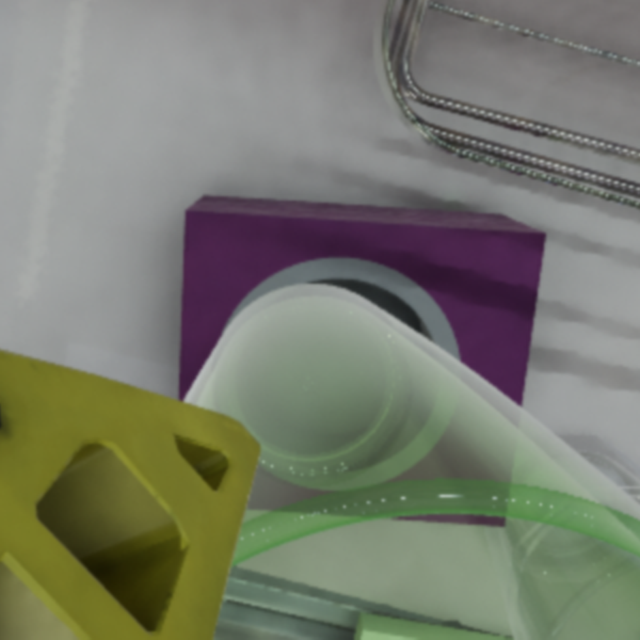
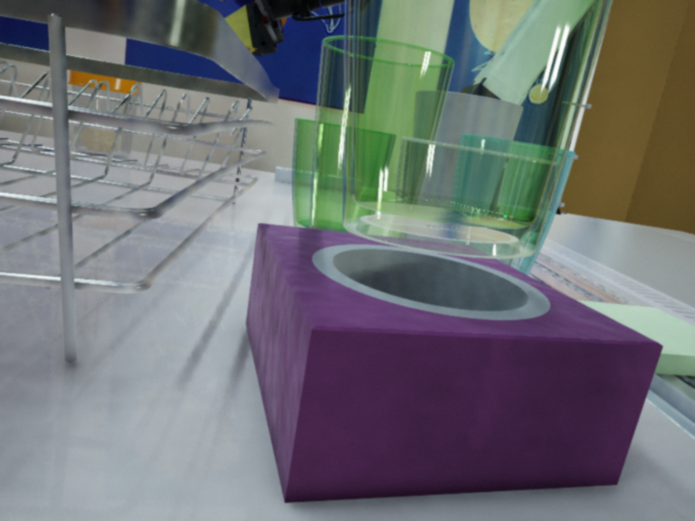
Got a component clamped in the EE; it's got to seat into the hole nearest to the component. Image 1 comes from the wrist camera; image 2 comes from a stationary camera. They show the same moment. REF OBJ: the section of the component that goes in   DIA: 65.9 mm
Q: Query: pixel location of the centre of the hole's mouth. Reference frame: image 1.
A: (336, 378)

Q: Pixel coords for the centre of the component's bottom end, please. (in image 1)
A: (310, 379)

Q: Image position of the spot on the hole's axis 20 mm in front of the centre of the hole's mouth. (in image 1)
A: (341, 403)

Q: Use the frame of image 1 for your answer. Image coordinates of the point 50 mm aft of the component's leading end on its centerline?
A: (327, 455)

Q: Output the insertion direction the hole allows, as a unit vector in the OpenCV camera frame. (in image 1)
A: [0.02, -0.19, 0.98]

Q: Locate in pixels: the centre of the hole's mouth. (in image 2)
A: (428, 275)

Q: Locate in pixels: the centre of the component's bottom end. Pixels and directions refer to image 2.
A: (436, 238)

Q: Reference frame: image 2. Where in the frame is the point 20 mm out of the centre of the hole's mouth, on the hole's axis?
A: (440, 218)

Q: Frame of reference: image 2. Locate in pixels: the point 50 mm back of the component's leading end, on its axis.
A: (461, 74)

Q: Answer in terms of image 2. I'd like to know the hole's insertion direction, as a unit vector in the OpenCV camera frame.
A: [-0.16, 0.96, 0.24]

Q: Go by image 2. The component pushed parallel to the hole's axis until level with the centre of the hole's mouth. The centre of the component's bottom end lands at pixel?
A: (426, 282)

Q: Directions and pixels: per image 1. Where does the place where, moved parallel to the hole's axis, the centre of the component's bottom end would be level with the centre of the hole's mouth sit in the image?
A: (308, 362)

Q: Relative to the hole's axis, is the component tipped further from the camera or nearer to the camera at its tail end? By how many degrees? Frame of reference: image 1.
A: Nearer, 1°

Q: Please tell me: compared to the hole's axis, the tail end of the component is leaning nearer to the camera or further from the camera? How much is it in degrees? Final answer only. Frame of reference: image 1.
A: Nearer, 1°

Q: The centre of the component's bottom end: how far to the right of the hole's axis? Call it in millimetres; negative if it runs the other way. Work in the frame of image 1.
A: -8.4

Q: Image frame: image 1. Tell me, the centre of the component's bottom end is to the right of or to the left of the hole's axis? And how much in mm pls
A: Left, 8.4 mm

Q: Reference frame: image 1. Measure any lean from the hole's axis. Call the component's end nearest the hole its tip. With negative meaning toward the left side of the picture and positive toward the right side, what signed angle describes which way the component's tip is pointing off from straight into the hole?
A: -3°

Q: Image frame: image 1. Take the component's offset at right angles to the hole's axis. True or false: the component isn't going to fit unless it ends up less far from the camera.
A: False

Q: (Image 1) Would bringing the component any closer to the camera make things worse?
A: Yes

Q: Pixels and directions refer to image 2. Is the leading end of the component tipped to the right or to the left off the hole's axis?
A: Right
